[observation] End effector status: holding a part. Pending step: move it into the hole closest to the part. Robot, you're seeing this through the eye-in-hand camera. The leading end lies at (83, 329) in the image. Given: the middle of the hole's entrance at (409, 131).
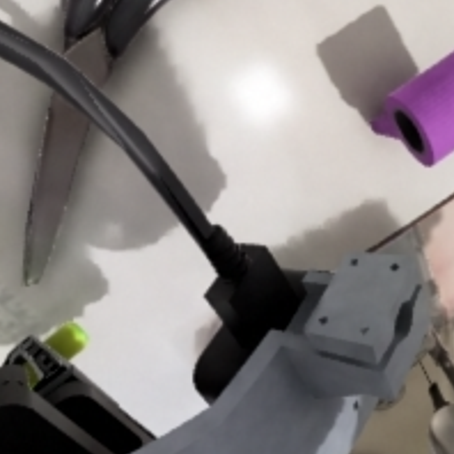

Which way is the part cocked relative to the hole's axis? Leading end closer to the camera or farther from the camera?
Farther

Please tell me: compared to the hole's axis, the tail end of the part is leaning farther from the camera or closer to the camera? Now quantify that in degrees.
10.6 degrees closer

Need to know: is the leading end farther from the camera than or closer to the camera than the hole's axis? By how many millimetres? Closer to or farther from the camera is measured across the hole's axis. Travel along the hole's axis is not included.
Unclear from this view: probably between 1 mm closer and 9 mm farther. I'd look again from closer, or from another side.

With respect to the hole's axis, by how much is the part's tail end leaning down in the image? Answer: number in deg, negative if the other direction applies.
+8.9
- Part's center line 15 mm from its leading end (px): (55, 352)

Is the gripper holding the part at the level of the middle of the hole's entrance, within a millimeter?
No
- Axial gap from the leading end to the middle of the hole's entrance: 141 mm
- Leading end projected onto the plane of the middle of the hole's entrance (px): (402, 128)
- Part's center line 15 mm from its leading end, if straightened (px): (54, 346)
